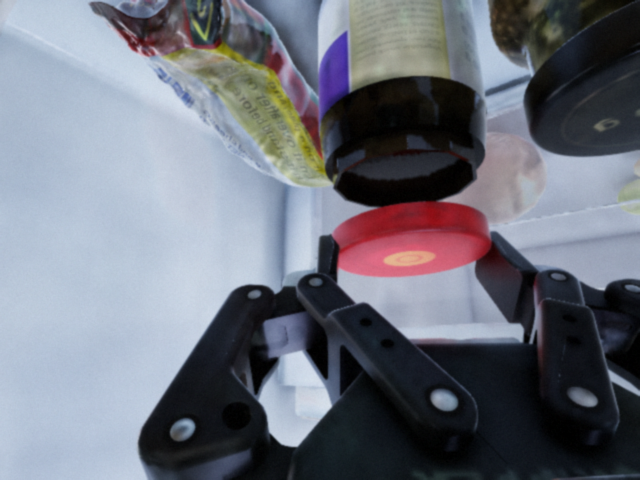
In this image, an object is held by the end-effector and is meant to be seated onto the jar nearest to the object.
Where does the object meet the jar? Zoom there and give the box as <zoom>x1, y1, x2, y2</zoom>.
<zoom>250, 20, 550, 320</zoom>
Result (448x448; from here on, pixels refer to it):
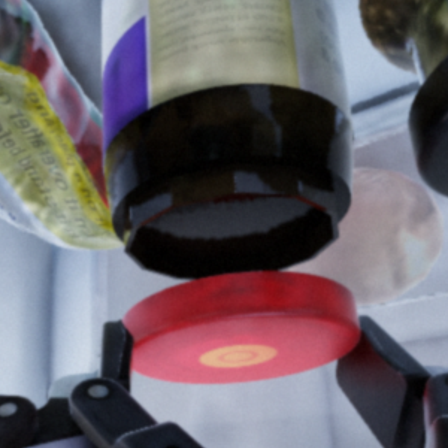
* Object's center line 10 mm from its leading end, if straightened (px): (235, 353)
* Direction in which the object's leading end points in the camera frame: [-0.03, -0.94, 0.34]
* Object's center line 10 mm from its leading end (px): (237, 353)
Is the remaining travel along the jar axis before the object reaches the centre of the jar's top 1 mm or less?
No
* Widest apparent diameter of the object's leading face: 235 px
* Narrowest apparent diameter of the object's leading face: 80 px
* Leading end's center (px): (233, 319)
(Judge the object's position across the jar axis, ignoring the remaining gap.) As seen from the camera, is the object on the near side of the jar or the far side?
far
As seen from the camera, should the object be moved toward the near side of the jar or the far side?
near
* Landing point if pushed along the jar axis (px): (229, 259)
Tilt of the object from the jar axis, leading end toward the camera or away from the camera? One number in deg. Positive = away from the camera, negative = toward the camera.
4
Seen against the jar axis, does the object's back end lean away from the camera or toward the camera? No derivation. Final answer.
Toward
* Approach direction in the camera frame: [0.00, -0.96, 0.27]
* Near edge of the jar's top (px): (225, 193)
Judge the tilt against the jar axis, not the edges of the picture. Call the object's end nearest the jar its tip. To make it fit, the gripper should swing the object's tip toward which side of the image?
Right
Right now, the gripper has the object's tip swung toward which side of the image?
Left
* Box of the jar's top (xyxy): [125, 193, 339, 280]
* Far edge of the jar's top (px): (231, 280)
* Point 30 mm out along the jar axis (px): (236, 351)
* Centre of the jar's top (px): (228, 244)
